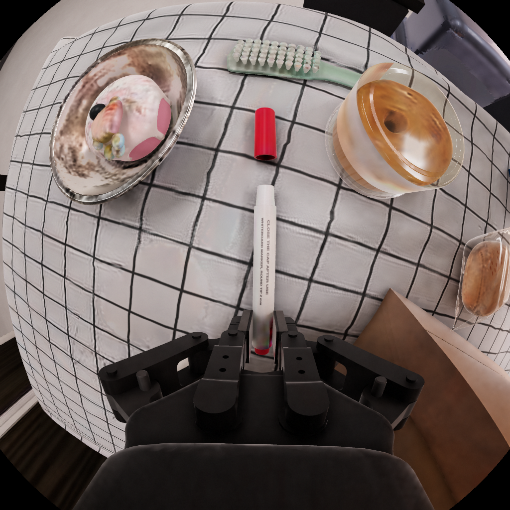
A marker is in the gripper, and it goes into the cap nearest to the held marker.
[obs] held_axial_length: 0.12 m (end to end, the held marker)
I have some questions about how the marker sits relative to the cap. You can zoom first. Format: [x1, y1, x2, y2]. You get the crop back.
[210, 120, 360, 270]
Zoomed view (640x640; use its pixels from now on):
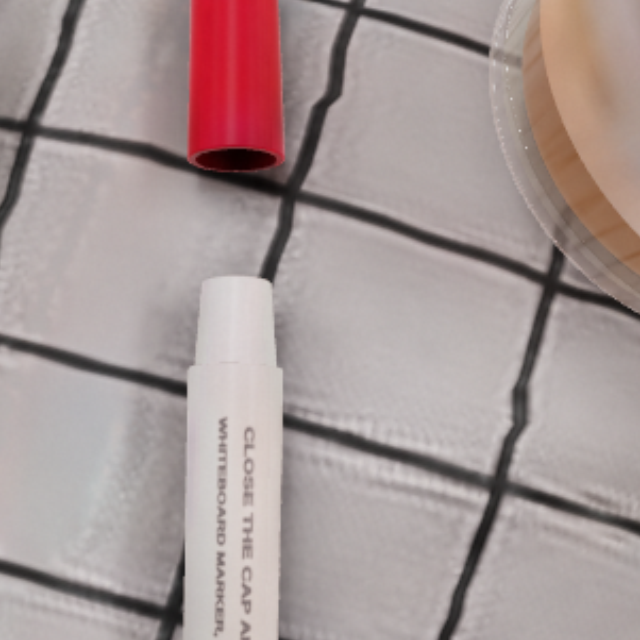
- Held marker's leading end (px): (236, 282)

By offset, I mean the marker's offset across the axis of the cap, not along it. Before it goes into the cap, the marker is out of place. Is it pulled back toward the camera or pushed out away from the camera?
Pulled back

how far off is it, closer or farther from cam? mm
closer, 2.4 mm

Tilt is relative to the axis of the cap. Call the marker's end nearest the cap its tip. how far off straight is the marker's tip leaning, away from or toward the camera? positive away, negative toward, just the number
+4.5°

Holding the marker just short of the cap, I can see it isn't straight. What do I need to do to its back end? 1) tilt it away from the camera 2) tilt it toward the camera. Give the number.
1
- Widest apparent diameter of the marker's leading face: 70 px
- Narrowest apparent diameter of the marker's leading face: 16 px
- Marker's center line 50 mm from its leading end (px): (231, 596)
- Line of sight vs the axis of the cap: 74.0°

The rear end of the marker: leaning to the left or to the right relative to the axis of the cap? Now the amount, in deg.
Left, 0.8°
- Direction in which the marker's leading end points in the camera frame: [0.02, -1.00, -0.08]
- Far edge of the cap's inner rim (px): (236, 170)
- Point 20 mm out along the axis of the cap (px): (236, 277)
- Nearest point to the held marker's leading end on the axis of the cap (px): (236, 284)
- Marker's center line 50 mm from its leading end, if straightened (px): (236, 593)
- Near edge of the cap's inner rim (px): (236, 148)
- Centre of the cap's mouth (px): (236, 159)
